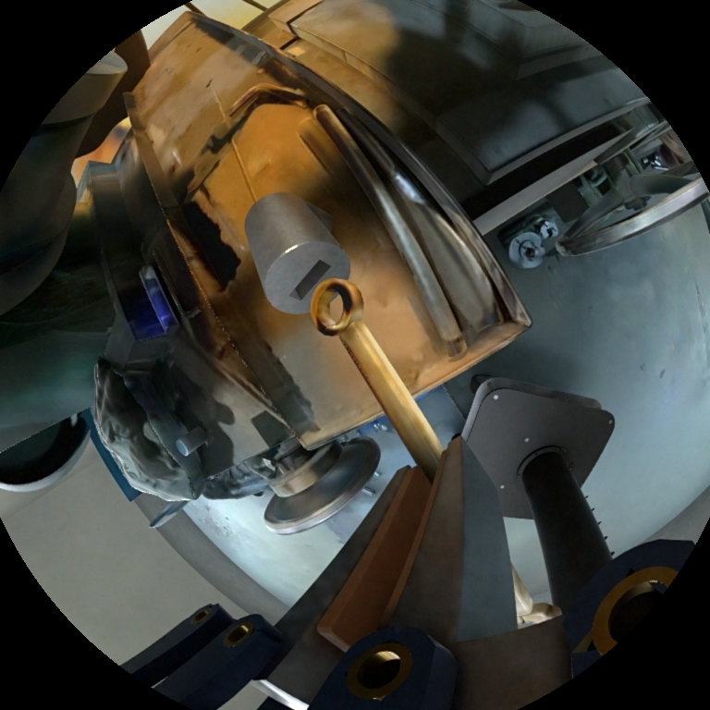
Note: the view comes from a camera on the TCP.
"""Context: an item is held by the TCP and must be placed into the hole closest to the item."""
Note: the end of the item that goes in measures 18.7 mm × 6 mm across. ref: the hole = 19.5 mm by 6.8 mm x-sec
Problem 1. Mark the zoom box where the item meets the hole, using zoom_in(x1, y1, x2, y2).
zoom_in(220, 190, 560, 530)
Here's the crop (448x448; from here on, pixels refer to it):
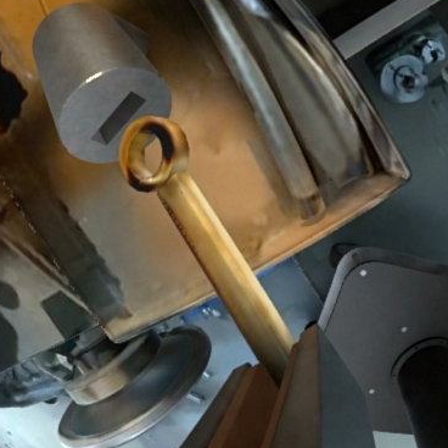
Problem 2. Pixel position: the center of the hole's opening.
(118, 119)
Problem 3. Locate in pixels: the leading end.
(135, 128)
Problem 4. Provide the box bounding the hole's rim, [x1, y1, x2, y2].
[90, 91, 146, 145]
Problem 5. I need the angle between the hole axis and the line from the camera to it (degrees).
43
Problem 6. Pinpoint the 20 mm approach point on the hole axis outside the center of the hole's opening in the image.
(143, 164)
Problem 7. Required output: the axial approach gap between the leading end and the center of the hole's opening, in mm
12.7
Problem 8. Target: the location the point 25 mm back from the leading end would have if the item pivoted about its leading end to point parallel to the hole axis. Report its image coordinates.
(176, 198)
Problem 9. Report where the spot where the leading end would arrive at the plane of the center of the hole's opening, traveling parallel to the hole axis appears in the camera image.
(120, 101)
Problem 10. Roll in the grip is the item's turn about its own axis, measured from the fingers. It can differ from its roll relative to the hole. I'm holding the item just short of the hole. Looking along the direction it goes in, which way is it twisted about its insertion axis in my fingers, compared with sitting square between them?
Counterclockwise
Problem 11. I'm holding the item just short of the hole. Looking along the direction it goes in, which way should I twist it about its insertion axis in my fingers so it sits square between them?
Clockwise
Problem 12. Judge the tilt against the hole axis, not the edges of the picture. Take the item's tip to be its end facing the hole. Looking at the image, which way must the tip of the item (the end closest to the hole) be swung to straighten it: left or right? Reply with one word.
right
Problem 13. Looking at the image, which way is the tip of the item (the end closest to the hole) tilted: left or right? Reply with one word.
left
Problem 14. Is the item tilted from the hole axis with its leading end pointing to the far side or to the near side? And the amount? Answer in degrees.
11° to the near side
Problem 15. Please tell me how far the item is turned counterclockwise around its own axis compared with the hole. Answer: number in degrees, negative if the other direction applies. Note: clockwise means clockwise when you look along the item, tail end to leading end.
12
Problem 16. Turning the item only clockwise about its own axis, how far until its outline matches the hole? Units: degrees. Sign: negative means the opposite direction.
12
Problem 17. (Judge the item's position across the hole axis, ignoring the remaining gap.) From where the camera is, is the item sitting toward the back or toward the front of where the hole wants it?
front
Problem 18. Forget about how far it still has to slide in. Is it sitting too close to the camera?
Yes
